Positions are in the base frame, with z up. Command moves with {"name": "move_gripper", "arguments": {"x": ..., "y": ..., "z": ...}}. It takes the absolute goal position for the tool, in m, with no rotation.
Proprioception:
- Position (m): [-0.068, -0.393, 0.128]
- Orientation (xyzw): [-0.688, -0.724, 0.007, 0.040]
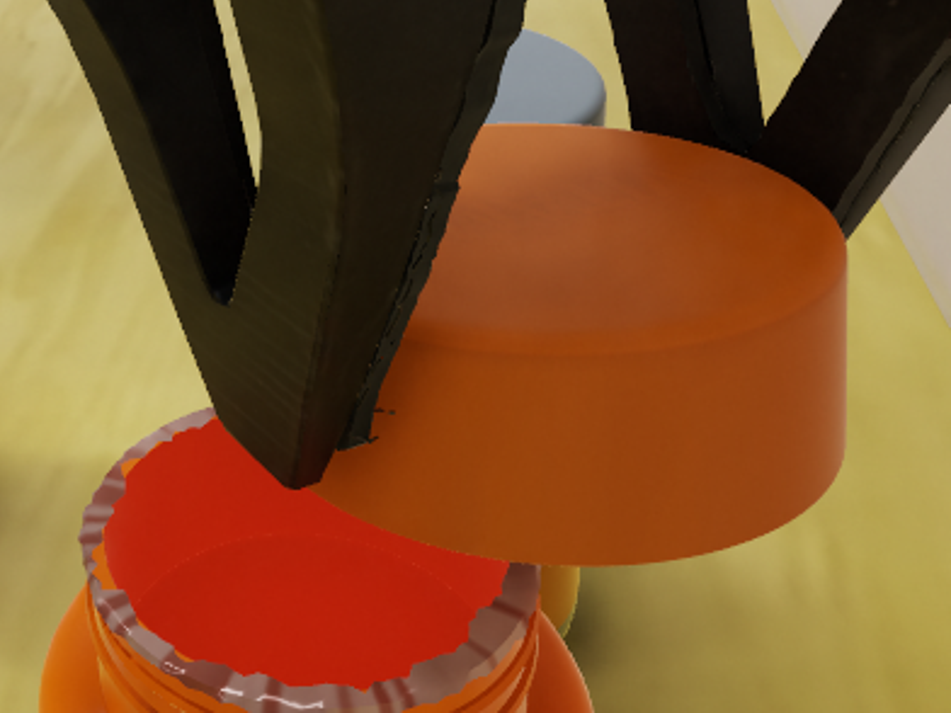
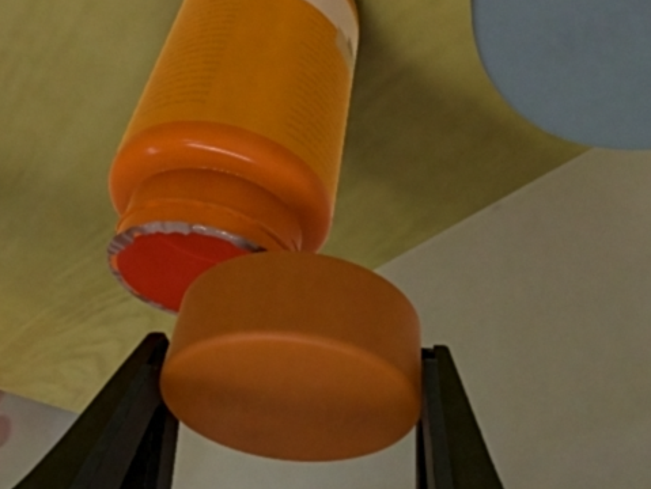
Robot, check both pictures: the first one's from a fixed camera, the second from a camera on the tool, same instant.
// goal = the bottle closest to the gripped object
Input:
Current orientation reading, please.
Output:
[-0.688, -0.724, 0.007, 0.040]
